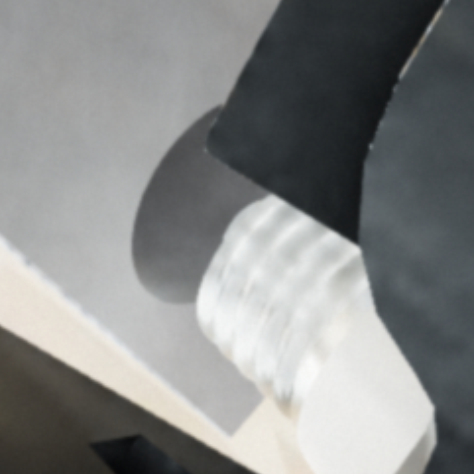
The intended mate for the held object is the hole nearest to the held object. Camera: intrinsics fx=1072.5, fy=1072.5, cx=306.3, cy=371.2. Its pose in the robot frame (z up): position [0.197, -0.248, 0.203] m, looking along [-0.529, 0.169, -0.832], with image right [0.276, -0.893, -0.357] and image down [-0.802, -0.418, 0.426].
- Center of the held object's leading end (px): (244, 224)
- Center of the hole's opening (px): (224, 203)
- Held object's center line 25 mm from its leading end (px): (381, 348)
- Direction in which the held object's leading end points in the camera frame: [-0.65, -0.63, 0.43]
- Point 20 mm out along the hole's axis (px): (344, 287)
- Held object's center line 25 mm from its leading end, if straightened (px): (394, 329)
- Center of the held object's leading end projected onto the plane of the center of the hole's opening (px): (239, 220)

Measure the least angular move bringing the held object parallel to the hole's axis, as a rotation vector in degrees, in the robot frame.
[3, 2, 5]

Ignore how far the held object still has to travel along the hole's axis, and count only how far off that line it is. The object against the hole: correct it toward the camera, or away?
toward the camera

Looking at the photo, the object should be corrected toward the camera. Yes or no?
Yes

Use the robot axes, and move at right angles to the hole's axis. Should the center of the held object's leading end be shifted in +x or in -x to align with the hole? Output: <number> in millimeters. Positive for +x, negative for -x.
2.9

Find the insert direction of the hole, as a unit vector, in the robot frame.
[0.00, 0.94, -0.35]

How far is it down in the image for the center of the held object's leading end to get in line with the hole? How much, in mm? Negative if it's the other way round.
-0.6

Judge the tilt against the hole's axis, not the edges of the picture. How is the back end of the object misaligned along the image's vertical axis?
Tilted down

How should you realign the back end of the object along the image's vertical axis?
Tilt it up
